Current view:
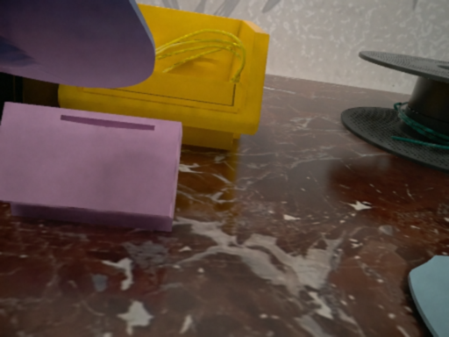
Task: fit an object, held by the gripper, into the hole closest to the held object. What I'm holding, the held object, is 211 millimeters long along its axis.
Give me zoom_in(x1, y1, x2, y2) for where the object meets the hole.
zoom_in(0, 0, 250, 250)
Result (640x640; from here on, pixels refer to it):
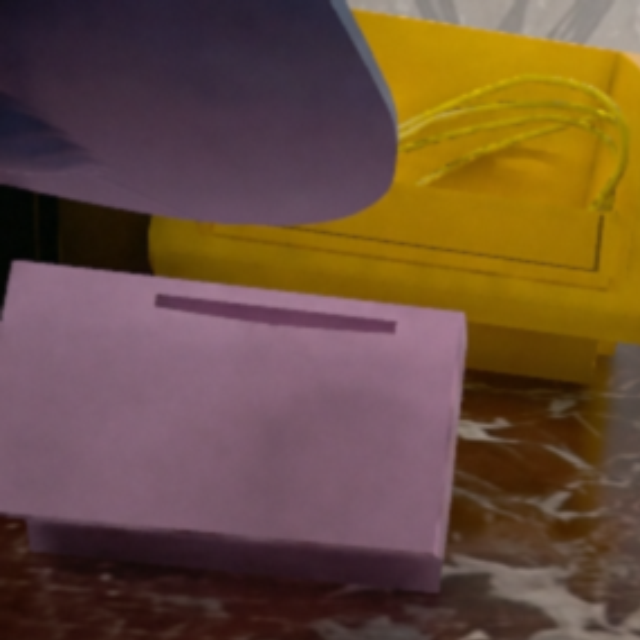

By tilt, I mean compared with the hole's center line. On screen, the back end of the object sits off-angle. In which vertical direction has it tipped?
Down

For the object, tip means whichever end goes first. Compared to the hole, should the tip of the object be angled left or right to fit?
Left.

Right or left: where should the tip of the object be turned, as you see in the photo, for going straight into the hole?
left

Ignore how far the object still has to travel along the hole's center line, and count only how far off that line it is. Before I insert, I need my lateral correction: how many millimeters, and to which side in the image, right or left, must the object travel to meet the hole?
2.6 mm, right

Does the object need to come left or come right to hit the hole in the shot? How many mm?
Right, 2.6 mm

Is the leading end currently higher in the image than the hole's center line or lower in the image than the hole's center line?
higher

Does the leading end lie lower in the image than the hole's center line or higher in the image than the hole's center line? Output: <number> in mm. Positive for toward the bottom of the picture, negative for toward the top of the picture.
-4.3
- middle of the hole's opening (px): (276, 316)
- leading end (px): (201, 217)
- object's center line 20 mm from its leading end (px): (132, 185)
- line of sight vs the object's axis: 20°
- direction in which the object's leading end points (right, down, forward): [-0.06, -0.07, 1.00]
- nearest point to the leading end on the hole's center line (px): (221, 252)
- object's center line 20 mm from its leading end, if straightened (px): (140, 144)
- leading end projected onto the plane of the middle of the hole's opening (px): (260, 288)
